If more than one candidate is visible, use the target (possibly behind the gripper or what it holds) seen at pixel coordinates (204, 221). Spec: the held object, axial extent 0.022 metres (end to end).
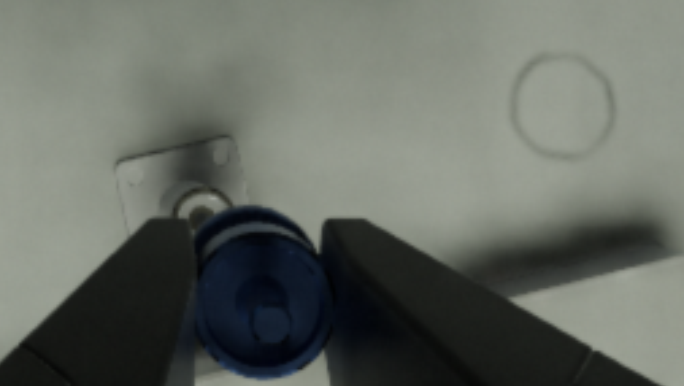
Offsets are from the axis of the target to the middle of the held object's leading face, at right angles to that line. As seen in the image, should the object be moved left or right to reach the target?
Left
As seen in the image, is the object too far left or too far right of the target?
Too far right
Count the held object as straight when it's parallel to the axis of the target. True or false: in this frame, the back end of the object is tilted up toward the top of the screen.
False
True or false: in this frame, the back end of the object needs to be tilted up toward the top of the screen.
True
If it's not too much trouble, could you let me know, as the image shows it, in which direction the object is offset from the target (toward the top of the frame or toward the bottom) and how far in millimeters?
Toward the bottom of the frame, 3 mm
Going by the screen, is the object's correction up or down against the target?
The correction is up on the screen.
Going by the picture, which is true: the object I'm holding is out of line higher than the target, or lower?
lower
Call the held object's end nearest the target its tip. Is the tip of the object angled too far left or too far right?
Too far right
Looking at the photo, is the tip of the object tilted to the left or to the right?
To the right.
